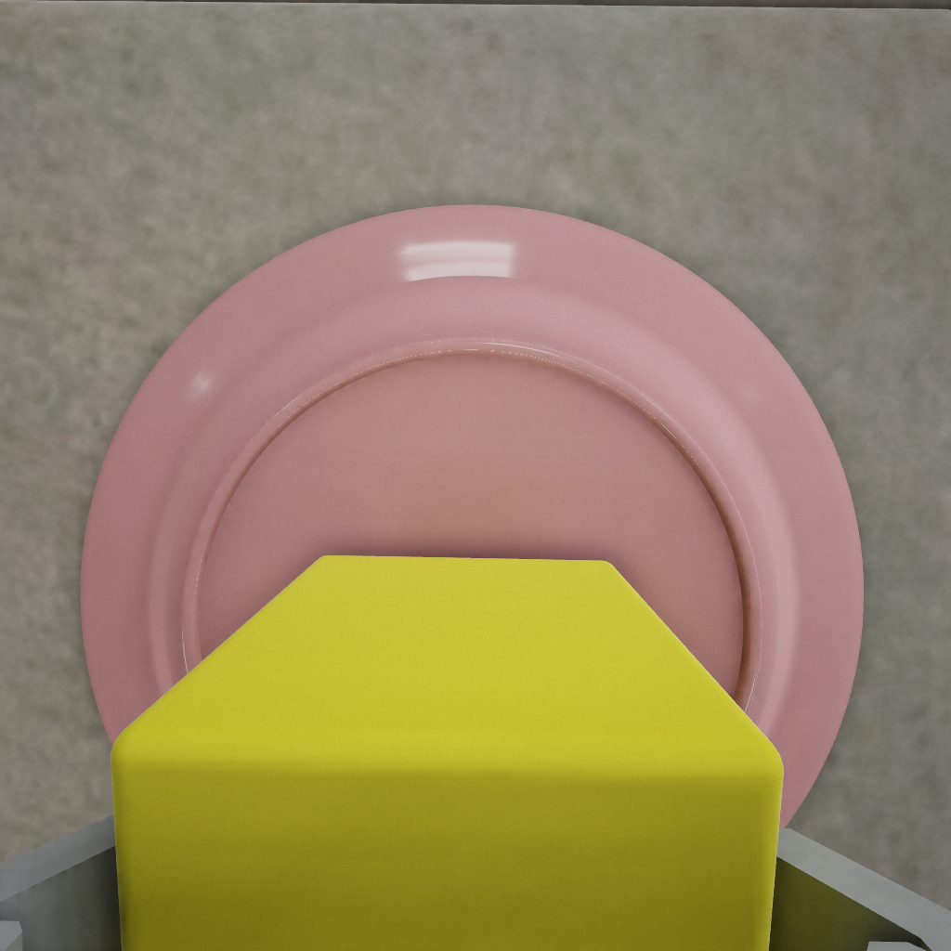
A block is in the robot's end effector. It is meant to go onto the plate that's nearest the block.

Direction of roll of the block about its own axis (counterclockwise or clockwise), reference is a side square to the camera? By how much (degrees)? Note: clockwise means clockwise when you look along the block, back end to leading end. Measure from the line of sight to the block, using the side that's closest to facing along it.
counterclockwise, 2 degrees

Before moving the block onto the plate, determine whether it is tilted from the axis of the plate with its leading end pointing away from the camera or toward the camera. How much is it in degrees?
toward, 4 degrees

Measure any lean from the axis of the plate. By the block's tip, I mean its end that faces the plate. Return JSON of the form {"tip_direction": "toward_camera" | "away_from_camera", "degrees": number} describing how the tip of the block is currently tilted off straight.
{"tip_direction": "toward_camera", "degrees": 4}

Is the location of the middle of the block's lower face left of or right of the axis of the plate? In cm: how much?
left, 0.1 cm

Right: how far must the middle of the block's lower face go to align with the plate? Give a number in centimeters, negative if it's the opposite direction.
0.1

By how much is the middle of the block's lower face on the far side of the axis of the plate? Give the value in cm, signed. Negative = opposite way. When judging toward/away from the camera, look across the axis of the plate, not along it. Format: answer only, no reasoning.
1.3

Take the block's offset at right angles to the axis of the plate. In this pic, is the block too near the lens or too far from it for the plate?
Too far

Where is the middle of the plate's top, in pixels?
(471, 628)

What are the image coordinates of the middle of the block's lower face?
(462, 698)

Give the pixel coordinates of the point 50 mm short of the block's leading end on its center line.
(449, 925)

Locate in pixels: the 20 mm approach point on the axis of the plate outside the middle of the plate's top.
(470, 664)

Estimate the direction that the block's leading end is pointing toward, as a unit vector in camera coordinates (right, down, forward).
[0.01, -0.11, 0.99]

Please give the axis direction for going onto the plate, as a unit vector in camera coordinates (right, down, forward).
[0.00, -0.03, 1.00]

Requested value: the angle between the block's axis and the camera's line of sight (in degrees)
29 degrees

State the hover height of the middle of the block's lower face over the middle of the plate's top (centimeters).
0.5 cm

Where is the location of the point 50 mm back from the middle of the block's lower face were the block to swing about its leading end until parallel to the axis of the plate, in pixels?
(451, 894)

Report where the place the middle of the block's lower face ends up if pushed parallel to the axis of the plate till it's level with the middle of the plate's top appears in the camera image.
(463, 688)
